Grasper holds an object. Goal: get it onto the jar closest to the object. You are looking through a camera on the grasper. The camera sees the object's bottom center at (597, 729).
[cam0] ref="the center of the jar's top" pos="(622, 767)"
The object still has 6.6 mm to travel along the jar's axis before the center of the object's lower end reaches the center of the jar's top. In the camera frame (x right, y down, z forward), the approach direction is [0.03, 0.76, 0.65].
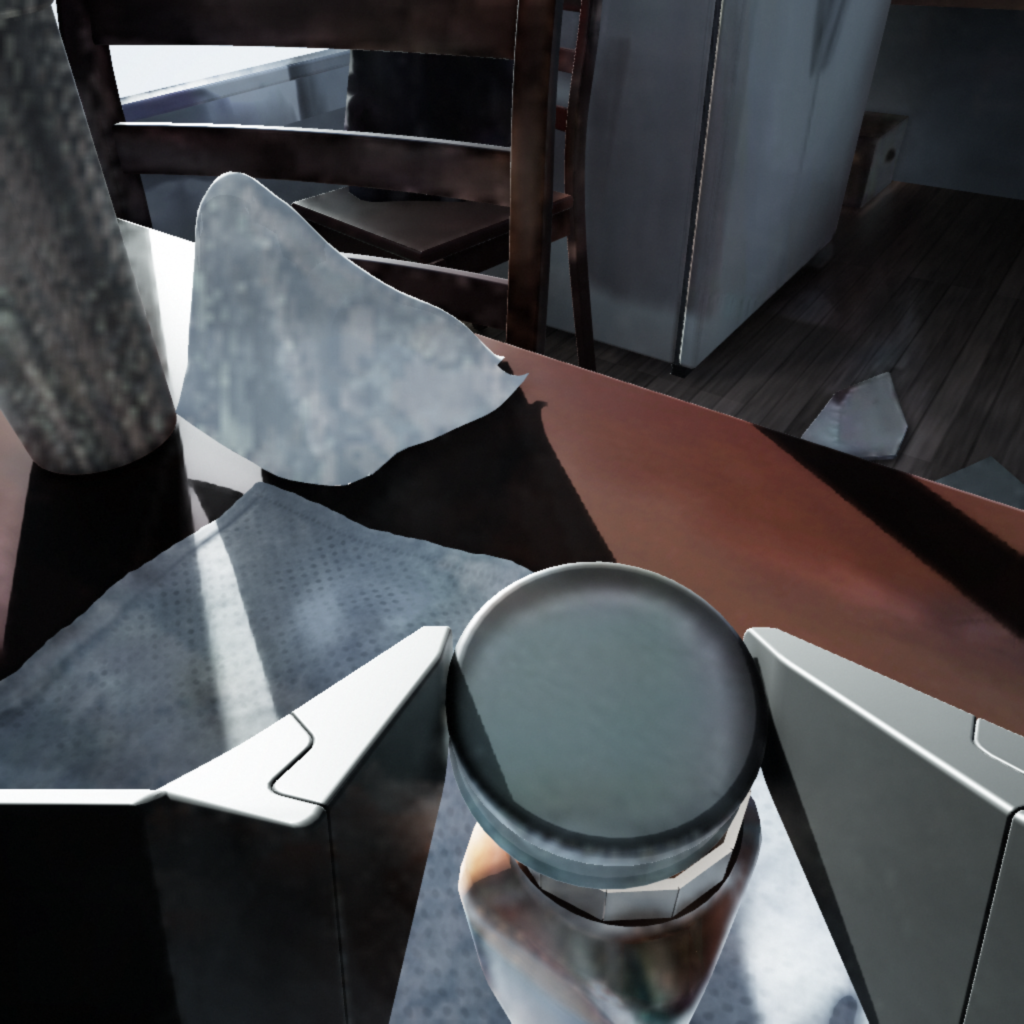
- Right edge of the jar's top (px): (750, 785)
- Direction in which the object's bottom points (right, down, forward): [0.00, 0.66, 0.75]
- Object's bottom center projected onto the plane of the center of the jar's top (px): (595, 755)
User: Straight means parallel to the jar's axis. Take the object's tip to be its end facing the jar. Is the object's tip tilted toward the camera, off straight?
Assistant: No.
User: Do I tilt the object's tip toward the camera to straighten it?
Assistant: Yes.
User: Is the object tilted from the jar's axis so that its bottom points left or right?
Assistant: Left
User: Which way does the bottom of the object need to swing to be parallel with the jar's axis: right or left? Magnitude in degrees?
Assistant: Right, 3 degrees
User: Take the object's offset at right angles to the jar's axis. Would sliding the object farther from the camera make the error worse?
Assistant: Yes
